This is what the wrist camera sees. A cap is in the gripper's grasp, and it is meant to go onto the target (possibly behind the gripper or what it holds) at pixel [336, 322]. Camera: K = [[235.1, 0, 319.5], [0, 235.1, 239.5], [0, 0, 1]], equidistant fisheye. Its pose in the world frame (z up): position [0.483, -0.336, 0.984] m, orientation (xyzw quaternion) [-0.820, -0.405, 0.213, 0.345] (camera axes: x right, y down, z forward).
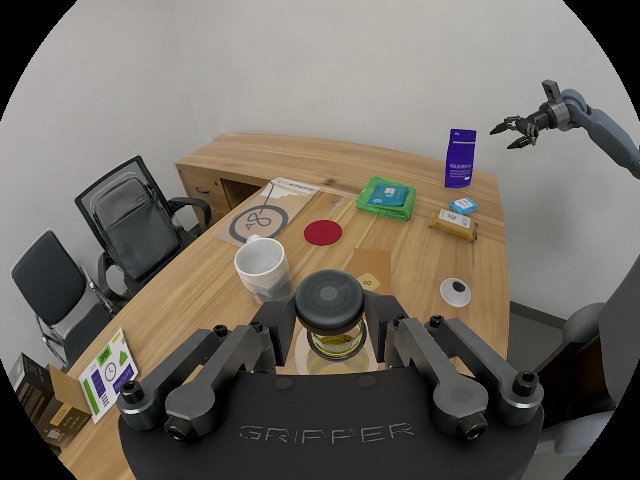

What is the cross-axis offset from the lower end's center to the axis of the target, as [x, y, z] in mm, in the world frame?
[3.8, 1.9, 0.0]

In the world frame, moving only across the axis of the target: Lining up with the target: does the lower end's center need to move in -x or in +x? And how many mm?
3.8 mm +x

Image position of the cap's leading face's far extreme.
(328, 279)

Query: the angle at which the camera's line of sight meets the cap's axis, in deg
32

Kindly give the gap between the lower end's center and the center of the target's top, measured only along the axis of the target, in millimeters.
17.7

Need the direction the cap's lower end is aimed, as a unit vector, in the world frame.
[0.01, 0.01, -1.00]

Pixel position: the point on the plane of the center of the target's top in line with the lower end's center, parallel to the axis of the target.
(330, 319)

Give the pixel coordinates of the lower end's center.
(329, 306)

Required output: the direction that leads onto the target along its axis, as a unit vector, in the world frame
[0.00, 0.00, -1.00]
